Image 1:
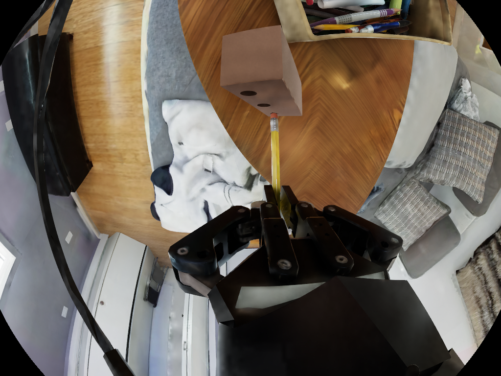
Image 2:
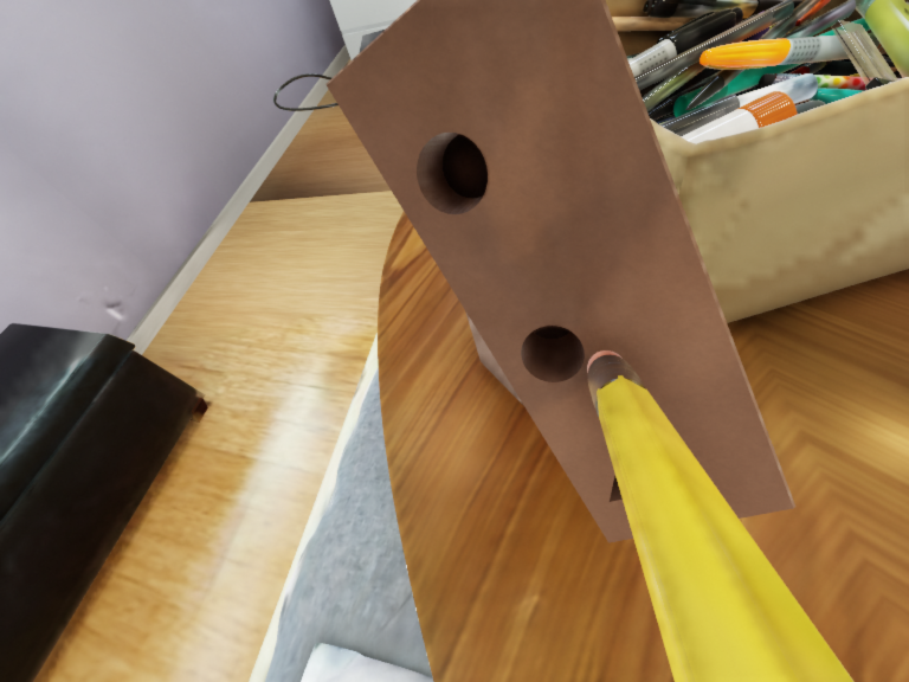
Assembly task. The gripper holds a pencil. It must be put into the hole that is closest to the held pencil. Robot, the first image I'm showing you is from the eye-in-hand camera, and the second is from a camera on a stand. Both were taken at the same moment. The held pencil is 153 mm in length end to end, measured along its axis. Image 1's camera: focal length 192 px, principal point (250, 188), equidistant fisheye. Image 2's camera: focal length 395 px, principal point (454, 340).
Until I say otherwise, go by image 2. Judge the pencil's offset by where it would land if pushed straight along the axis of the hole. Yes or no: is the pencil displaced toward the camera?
Yes
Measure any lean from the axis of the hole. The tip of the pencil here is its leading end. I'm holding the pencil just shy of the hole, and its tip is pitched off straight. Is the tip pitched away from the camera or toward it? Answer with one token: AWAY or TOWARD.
AWAY
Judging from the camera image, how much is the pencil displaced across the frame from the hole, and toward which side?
10 mm toward the right
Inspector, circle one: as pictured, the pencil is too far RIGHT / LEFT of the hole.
Right
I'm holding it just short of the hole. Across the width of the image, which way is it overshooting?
To the right.
